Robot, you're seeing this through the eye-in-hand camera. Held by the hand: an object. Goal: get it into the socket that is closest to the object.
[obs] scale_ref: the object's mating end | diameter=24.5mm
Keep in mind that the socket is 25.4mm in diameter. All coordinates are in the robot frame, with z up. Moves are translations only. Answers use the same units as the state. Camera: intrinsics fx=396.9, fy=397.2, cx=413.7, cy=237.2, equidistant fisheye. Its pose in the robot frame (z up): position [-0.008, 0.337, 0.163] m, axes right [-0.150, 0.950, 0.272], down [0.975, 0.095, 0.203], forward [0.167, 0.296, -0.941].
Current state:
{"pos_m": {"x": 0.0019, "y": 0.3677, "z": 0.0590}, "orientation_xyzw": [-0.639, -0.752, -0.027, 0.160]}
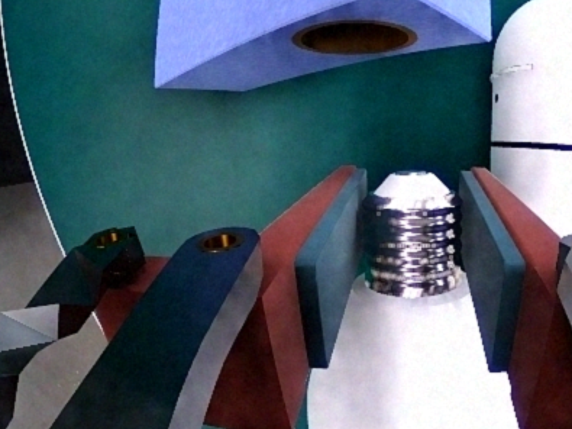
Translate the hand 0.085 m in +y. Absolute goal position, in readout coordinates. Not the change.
{"x": 0.0019, "y": 0.4527, "z": 0.0590}
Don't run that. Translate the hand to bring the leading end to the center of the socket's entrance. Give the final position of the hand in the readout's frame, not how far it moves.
{"x": -0.0275, "y": 0.3491, "z": 0.0588}
